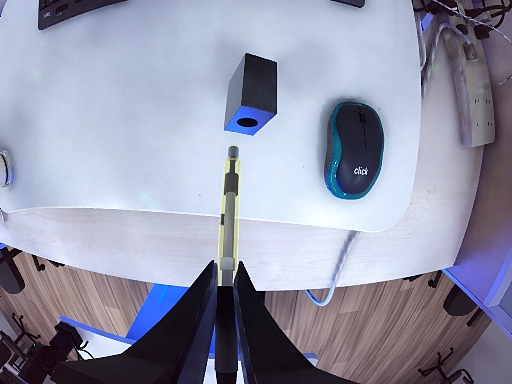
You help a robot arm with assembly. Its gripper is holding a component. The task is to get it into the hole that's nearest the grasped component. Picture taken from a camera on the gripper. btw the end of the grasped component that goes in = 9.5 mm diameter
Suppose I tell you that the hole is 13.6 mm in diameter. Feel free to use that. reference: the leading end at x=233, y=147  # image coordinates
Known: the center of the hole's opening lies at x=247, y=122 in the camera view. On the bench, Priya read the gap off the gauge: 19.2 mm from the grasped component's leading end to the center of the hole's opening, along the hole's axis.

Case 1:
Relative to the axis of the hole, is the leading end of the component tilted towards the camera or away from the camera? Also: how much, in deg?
18° away
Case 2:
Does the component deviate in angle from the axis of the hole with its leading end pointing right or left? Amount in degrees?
1° left
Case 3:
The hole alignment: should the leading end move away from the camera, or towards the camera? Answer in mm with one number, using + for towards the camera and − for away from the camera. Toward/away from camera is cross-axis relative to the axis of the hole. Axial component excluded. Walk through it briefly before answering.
Leading end at x=233, y=147, hole at x=247, y=122
Gap along the axis ≈ 19.2 mm
Pushed straight in, it lands at x=235, y=118
Its miss has a component of 3.2 px towards the camera
Scale that way ≈ 0.71 px/mm
Offset = 3.2 / 0.71 = 4.5 mm
Final answer: -4.5
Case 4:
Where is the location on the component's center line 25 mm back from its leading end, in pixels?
x=231, y=184
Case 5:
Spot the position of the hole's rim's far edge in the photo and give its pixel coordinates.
x=246, y=127
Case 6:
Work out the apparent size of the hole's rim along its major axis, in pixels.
21
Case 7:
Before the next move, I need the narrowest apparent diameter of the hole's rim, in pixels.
9
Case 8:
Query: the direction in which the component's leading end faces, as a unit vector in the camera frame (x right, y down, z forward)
[0.00, -0.89, 0.45]
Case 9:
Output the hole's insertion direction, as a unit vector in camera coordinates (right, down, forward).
[0.04, -0.99, 0.15]
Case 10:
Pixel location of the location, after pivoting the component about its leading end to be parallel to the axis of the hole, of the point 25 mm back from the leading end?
x=231, y=188
